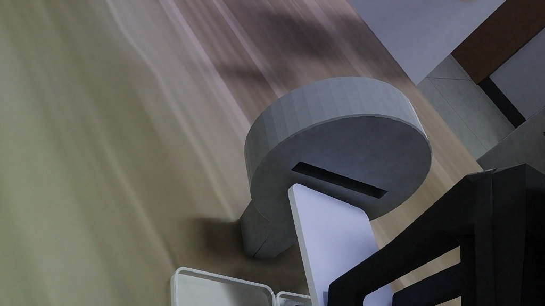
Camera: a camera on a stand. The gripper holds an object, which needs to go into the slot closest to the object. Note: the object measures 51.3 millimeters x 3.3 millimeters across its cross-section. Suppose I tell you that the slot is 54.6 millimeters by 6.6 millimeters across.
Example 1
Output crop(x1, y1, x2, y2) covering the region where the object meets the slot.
crop(180, 80, 400, 300)
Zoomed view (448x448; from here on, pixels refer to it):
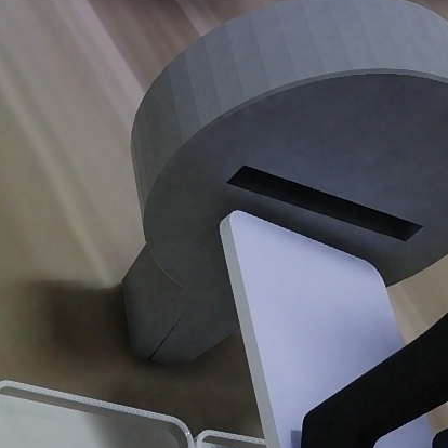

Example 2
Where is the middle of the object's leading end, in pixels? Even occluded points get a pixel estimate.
(301, 240)

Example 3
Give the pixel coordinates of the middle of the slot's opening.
(329, 205)

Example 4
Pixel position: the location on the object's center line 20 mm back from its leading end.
(322, 316)

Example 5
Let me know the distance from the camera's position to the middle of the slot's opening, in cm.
25.0 cm

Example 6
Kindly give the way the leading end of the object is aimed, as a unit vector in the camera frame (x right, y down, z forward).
[-0.16, -0.77, 0.62]

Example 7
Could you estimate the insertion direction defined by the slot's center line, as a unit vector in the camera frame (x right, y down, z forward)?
[-0.16, -0.74, 0.65]

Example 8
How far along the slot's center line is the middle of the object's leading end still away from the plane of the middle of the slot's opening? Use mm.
3.6 mm

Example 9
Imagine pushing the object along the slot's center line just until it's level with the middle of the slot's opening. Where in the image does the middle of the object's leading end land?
(298, 228)

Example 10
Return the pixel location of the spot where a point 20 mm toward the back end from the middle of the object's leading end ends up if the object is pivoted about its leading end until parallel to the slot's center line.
(322, 314)

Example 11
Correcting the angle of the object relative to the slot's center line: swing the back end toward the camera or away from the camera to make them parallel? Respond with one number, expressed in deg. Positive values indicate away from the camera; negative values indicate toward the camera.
-2

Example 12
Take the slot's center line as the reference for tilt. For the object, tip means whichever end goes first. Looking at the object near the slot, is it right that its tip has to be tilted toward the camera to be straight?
No

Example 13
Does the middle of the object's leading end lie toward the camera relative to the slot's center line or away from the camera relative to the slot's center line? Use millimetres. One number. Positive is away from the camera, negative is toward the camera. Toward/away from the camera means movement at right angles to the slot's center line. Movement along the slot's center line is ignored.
5.2

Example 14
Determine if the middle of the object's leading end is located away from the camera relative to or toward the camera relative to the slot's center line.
away

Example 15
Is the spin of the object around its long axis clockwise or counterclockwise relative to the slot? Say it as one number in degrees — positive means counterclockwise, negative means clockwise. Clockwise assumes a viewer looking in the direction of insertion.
-6

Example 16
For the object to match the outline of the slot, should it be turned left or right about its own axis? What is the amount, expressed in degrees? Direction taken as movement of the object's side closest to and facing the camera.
6 deg left

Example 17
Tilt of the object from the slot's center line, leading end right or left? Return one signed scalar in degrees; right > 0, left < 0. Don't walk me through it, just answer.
0
